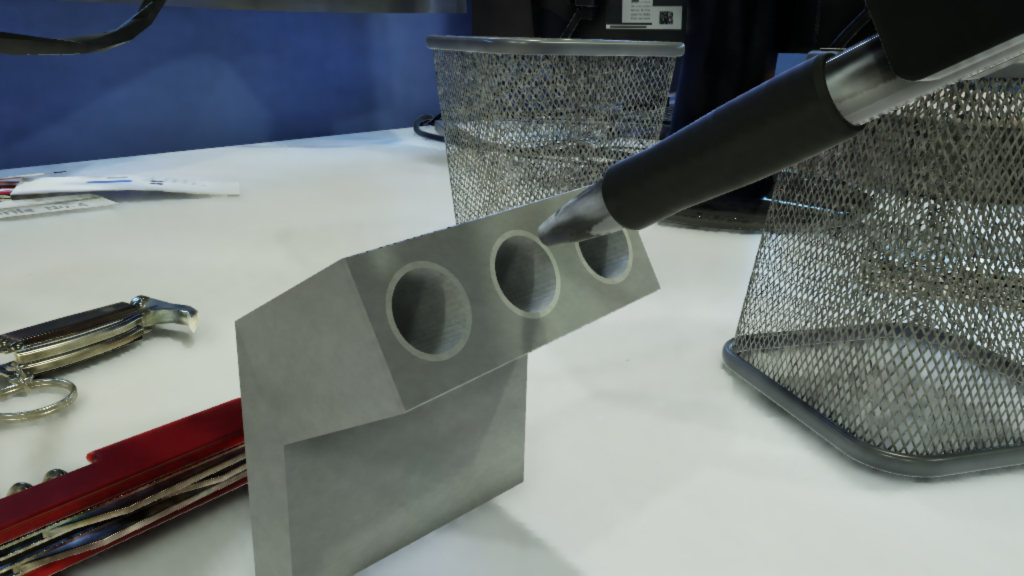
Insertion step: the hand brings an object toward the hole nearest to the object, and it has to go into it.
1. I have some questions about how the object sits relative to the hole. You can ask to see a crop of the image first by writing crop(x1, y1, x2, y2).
crop(450, 70, 710, 330)
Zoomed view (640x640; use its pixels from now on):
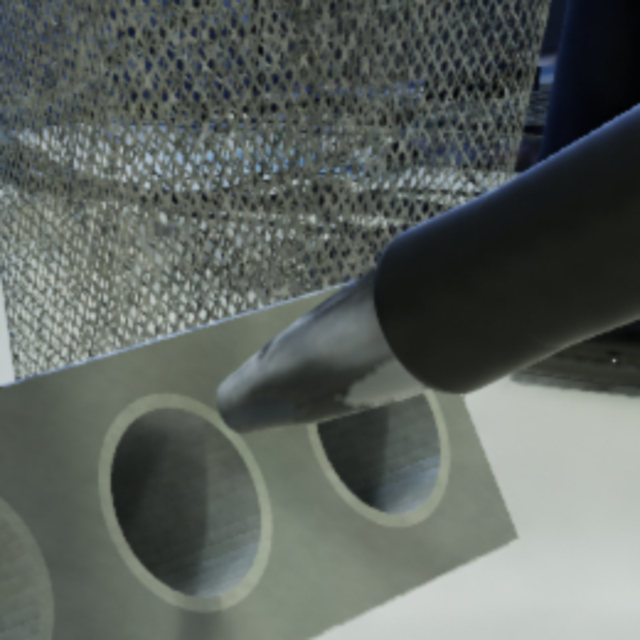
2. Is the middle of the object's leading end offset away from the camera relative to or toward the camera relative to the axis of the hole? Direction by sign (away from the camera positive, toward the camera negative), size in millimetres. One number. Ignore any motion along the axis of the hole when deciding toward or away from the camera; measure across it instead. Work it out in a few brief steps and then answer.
Leading end at x=238, y=406, hole at x=188, y=501
Gap along the axis ≈ 5.2 mm
Pushed straight in, it lands at x=191, y=428
Its miss has a component of 32.2 px away from the camera
Scale that way ≈ 9.68 px/mm
Offset = 32.2 / 9.68 = 3.3 mm
=> 3.3
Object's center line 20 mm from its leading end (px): x=441, y=311
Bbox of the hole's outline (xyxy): [110, 407, 261, 596]
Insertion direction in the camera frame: [-0.63, 0.25, 0.73]
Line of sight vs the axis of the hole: 44°
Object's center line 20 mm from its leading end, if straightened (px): x=441, y=314
